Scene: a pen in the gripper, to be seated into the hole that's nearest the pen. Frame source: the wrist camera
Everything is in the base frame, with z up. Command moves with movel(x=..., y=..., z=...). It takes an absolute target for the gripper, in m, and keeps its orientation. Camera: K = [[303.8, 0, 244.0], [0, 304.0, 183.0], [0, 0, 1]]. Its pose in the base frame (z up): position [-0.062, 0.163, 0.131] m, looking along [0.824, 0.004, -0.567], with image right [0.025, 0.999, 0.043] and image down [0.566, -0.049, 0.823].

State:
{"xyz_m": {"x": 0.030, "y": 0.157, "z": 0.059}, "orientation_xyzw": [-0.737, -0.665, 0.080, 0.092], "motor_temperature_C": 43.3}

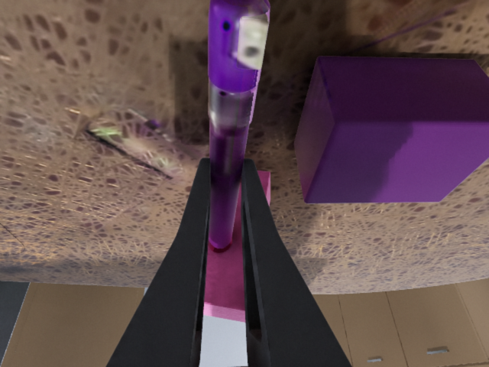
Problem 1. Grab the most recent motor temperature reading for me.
43.3 C

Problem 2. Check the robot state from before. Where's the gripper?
{"x": 0.030, "y": 0.157, "z": 0.059}
